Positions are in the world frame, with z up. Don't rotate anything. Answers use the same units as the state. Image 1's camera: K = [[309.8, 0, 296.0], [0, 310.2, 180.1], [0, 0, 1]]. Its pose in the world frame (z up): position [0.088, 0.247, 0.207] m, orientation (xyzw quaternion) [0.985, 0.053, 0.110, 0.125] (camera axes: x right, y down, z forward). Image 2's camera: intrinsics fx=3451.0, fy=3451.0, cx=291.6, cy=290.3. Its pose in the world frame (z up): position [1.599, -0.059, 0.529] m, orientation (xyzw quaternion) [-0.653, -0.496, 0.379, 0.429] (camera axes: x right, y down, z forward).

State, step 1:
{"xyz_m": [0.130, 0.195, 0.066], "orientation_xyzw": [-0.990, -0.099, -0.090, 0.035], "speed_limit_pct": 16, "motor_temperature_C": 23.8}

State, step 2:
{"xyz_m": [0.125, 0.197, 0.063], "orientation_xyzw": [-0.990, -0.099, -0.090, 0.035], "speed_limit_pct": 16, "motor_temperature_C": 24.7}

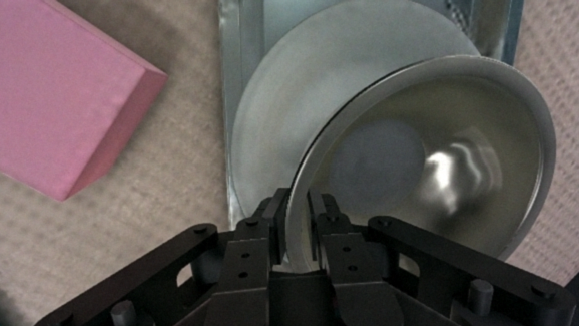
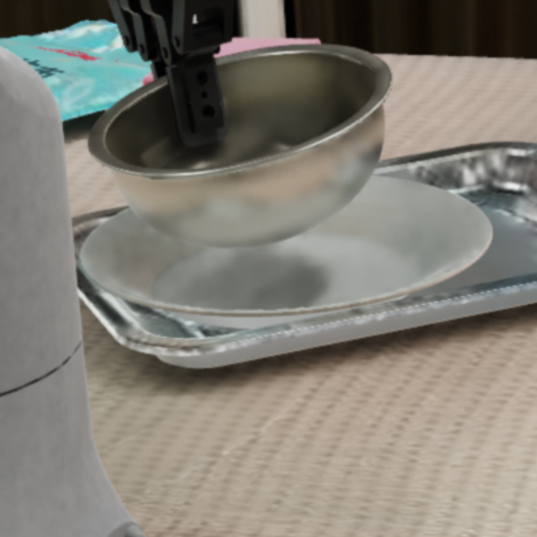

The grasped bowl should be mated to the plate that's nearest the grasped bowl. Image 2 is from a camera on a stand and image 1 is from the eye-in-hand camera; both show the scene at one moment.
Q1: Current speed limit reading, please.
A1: 16%
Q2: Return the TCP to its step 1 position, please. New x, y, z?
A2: [0.130, 0.195, 0.066]
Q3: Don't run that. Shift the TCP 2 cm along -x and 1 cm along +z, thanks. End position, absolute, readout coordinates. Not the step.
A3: [0.105, 0.197, 0.073]
